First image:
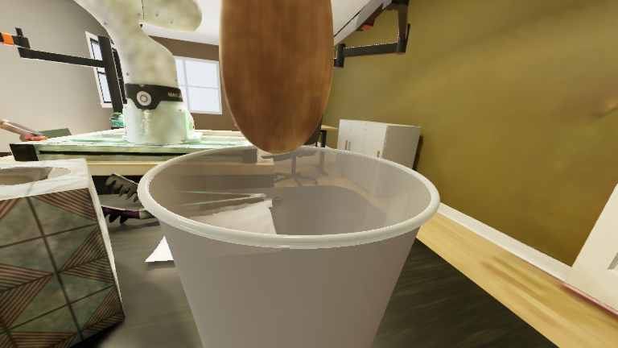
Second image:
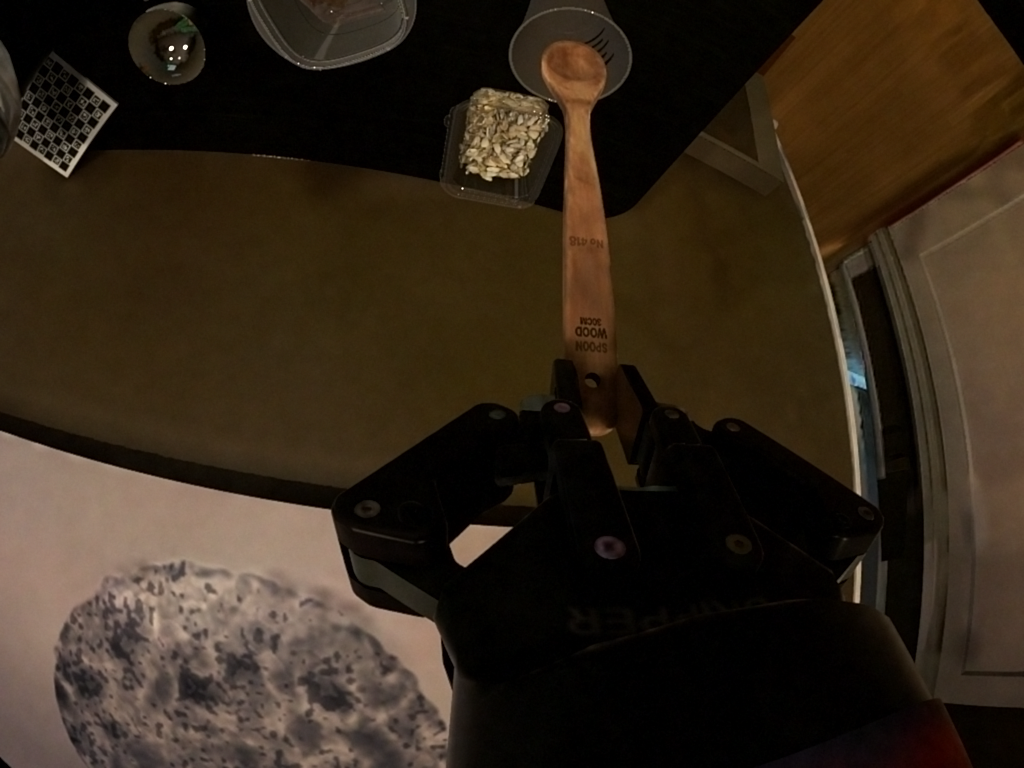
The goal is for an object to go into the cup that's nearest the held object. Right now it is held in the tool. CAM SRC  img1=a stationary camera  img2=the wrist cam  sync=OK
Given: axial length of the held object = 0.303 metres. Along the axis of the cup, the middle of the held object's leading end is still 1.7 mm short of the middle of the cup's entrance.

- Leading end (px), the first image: (278, 153)
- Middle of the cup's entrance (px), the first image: (298, 165)
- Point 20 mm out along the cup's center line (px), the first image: (300, 113)
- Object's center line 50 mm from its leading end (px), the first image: (278, 28)
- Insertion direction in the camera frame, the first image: [-0.06, 0.95, 0.30]
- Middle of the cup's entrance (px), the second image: (570, 59)
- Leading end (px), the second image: (571, 44)
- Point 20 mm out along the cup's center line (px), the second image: (571, 71)
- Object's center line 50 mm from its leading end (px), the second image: (574, 71)
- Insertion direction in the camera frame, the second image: [0.06, -0.95, 0.31]
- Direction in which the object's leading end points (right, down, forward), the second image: [0.06, -0.93, 0.37]
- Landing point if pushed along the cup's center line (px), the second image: (571, 43)
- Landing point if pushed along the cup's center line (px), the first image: (278, 157)

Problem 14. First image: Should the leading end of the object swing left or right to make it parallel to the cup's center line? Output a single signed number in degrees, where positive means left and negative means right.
+1

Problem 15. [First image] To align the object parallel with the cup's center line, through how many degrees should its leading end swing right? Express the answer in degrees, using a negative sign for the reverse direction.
-1

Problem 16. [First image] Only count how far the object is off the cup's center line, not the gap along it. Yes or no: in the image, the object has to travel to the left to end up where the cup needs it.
No

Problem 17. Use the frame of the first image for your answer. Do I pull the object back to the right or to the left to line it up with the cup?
right

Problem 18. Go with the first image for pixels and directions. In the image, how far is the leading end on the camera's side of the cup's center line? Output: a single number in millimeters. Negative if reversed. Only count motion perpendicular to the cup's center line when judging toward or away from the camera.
-13.8

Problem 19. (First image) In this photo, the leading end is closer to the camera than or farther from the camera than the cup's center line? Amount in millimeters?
Farther, 13.8 mm

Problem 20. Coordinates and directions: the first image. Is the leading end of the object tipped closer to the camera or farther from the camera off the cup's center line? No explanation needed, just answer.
Closer

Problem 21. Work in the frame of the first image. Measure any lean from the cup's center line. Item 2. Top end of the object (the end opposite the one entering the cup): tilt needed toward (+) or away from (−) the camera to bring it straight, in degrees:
3°

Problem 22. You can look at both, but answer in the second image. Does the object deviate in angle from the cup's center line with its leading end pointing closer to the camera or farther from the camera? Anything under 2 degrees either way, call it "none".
Farther

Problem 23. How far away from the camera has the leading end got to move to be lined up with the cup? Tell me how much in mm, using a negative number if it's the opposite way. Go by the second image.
+16.1

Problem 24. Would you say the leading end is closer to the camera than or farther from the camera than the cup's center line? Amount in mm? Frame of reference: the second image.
Closer, 16.1 mm
